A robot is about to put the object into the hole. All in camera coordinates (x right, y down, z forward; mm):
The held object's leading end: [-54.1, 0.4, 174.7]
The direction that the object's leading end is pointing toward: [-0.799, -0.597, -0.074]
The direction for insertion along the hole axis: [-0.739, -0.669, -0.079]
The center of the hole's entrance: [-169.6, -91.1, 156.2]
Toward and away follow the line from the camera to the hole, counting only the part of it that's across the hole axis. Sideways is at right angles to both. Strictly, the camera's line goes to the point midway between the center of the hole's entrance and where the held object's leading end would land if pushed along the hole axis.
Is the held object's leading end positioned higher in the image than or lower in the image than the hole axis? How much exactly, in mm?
11 mm higher

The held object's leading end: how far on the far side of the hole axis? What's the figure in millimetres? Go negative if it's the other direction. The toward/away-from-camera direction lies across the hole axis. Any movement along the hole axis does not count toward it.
4

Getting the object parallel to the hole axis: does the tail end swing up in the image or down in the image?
Down

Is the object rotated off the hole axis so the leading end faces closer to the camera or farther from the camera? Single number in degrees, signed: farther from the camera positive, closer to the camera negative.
1.5
